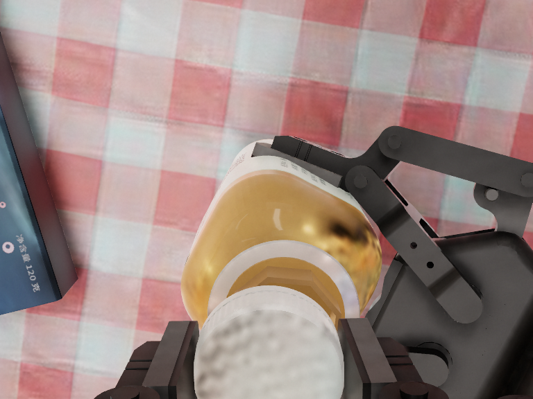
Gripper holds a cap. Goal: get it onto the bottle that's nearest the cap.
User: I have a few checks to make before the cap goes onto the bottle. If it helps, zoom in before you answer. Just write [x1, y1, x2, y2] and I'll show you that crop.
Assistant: [150, 179, 370, 399]
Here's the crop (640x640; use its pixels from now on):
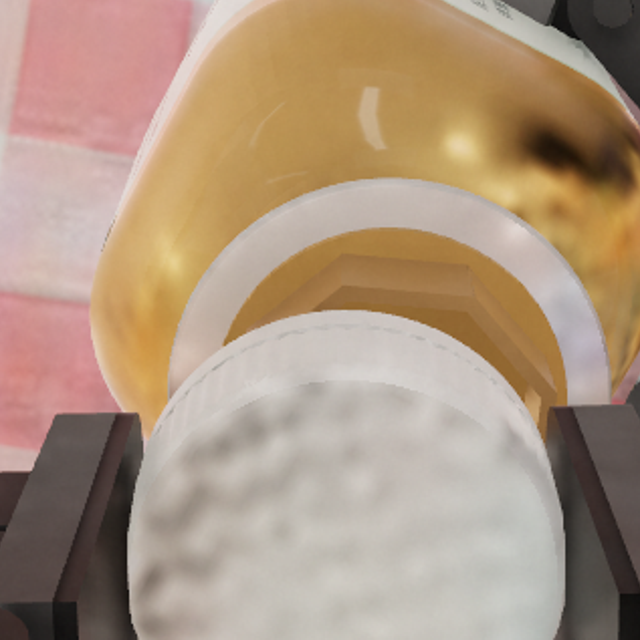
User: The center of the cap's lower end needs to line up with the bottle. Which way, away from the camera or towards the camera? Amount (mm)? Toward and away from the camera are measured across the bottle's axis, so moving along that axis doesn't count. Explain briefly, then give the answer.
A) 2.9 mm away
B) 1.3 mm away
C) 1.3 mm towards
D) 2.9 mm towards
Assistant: Leading end at x=345, y=507, bottle at x=392, y=441
Gap along the axis ≈ 7.2 mm
Pushed straight on, it lands at x=345, y=473
Its miss has a component of 30.3 px away from the camera
Scale that way ≈ 10.52 px/mm
Offset = 30.3 / 10.52 = 2.9 mm
Answer: D
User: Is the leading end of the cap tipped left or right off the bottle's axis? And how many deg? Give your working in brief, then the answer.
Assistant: Leading end at x=345, y=507
10 mm back along its center line: x=346, y=560
If it were straight, that would be at x=345, y=559
The difference has a component of 0.8 px right
At about 12.45 px/mm, that's 0.8 / 12.45 = 0.1 mm
Its tail end leans asin(0.1 / 10) = 1° that way, so its leading end points left
Answer: 1 deg left
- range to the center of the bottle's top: 16.9 cm
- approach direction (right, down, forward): [0.00, -0.19, 0.98]
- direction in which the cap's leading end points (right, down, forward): [0.00, -0.19, 0.98]
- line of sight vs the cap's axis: 25 deg
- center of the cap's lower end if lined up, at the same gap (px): x=394, y=474
